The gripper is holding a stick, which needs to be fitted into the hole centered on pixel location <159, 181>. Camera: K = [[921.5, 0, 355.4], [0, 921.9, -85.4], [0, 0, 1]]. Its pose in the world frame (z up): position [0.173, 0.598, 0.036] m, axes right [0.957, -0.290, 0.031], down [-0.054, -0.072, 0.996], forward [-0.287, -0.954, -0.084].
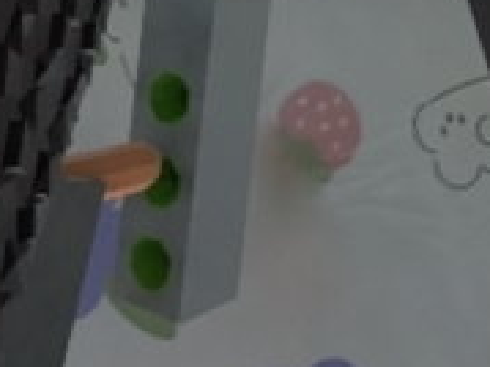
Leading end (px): (151, 162)
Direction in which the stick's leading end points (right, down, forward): [0.52, 0.06, 0.85]
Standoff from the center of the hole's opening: 13.9 mm
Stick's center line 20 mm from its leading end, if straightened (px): (113, 172)
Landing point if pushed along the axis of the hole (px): (176, 156)

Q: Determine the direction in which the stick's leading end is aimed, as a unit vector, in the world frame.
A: [0.25, -0.97, 0.00]

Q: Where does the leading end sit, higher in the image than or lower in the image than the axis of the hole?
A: Higher

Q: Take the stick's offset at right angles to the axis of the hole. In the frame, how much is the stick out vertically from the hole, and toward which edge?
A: 7.7 mm, toward the top edge

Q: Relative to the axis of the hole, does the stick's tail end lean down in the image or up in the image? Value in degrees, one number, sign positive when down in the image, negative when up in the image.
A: -0.2

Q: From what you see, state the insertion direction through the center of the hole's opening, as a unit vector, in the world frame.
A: [0.25, -0.97, 0.00]

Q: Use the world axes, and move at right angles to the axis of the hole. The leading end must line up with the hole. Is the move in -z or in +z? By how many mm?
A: 10.3 mm +z

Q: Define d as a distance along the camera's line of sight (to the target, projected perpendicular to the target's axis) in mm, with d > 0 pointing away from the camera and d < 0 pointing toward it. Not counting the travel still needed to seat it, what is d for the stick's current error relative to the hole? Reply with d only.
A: -11.3

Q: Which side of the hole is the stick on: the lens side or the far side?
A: the lens side
